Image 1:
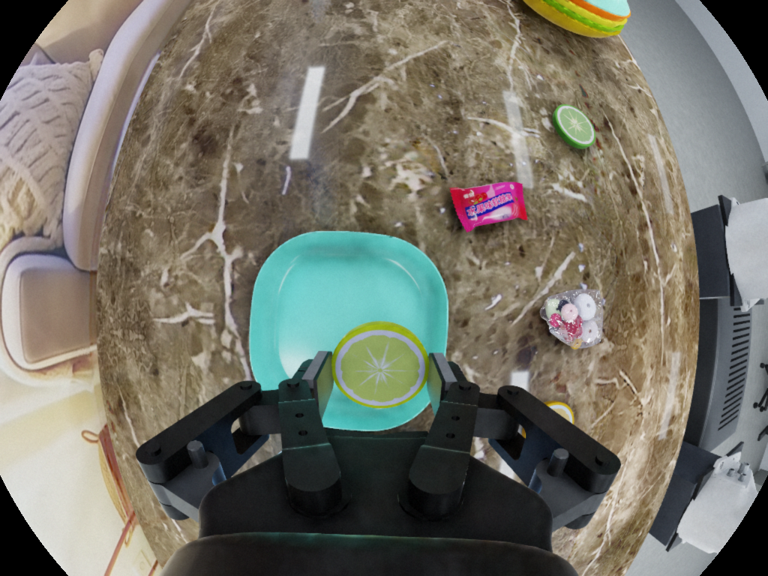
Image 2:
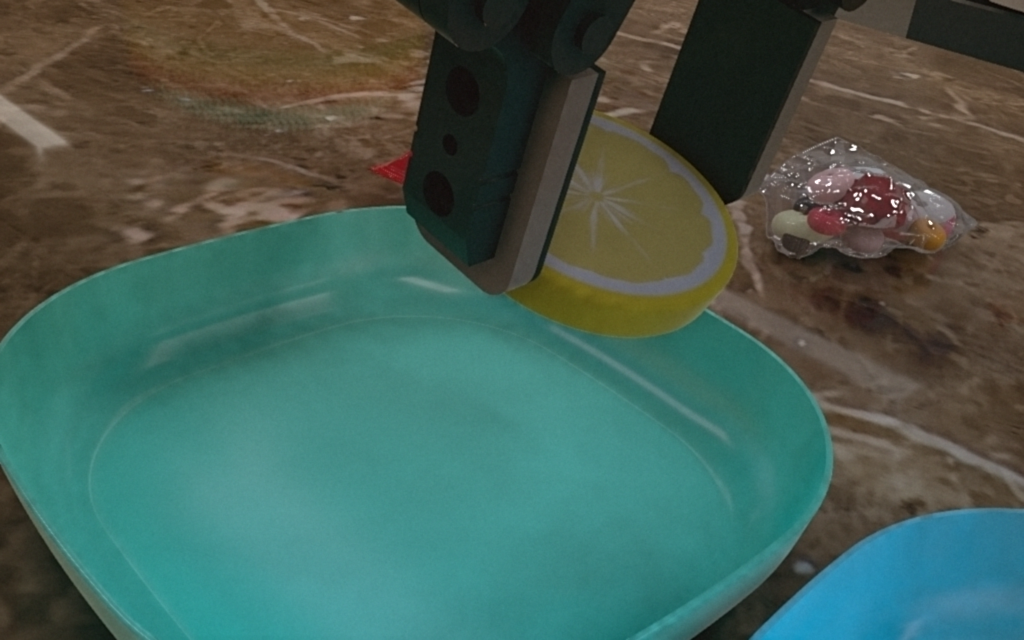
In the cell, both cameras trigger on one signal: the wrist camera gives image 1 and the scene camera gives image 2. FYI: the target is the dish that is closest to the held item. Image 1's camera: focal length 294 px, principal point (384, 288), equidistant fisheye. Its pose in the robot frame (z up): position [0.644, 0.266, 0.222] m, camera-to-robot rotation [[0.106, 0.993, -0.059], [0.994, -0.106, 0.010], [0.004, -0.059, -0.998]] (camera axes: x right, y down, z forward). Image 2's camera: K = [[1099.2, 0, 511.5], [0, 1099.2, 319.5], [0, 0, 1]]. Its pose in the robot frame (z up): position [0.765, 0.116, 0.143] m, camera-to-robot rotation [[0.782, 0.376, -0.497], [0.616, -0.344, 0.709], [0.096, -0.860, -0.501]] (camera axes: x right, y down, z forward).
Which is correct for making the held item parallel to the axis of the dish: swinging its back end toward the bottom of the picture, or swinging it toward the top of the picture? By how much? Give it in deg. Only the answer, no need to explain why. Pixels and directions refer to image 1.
18.9° up
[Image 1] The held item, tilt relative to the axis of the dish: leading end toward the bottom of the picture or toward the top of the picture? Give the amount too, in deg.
18.9° up
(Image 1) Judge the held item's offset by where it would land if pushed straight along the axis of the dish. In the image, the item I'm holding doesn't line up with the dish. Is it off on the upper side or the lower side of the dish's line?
lower
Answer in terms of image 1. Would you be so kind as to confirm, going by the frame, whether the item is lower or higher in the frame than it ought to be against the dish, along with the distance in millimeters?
Lower, 13.1 mm
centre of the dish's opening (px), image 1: (344, 333)
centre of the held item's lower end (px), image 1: (380, 362)
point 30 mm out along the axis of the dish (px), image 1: (336, 339)
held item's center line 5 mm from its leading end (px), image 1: (380, 367)
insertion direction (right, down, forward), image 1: [0.00, 0.06, 1.00]
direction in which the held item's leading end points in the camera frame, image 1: [0.01, -0.27, 0.96]
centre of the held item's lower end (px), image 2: (579, 231)
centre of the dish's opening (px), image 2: (418, 380)
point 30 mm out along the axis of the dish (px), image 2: (427, 227)
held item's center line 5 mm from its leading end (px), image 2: (590, 209)
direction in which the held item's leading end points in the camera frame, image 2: [-0.31, 0.68, 0.66]
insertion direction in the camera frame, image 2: [-0.10, 0.86, 0.50]
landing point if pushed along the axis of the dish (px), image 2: (560, 368)
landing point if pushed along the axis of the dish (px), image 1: (380, 354)
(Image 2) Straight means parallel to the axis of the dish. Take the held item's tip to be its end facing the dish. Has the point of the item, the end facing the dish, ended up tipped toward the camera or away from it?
Away from it
